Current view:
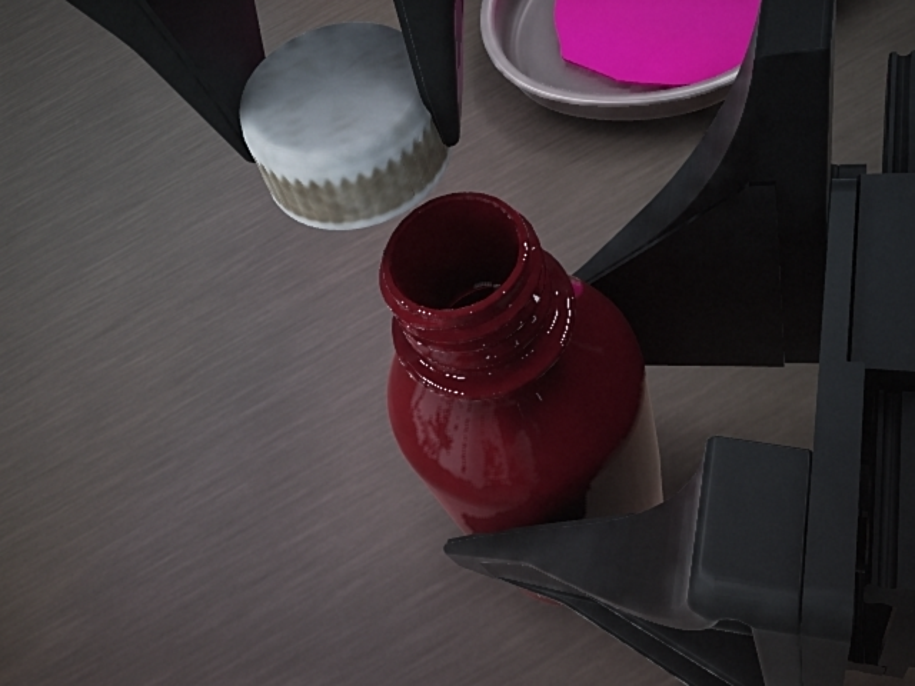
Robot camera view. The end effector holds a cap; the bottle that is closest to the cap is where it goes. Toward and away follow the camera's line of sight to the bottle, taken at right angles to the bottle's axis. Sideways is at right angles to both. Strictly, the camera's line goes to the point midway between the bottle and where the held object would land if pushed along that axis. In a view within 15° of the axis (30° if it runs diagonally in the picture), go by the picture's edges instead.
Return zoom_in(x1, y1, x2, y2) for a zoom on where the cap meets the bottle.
zoom_in(220, 0, 630, 410)
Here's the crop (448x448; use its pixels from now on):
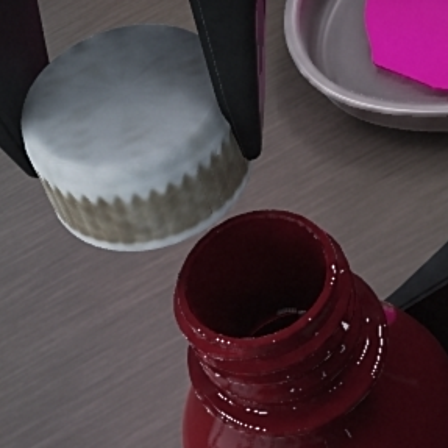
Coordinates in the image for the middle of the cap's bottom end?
[151, 171]
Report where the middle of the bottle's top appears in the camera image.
[255, 274]
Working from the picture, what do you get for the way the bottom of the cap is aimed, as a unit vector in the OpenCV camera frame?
[0.17, 0.53, 0.83]
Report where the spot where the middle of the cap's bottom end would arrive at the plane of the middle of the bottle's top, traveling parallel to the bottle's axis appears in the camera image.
[176, 218]
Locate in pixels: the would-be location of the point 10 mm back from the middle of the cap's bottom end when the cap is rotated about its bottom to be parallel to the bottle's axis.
[127, 124]
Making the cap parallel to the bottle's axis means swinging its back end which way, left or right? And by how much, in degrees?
5° left
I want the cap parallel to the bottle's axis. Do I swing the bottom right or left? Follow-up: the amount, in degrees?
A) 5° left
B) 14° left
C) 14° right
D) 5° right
D
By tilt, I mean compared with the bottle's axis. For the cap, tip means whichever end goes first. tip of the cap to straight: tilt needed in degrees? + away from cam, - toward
+2°
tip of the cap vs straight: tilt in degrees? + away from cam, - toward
-2°
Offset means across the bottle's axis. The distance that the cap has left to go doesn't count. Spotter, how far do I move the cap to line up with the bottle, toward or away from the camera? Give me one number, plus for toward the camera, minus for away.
+16 mm
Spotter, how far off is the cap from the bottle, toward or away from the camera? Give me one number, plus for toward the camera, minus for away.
-16 mm
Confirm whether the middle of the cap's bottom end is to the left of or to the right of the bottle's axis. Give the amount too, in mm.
7 mm left
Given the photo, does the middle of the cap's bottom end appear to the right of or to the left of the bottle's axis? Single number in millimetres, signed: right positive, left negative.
-7
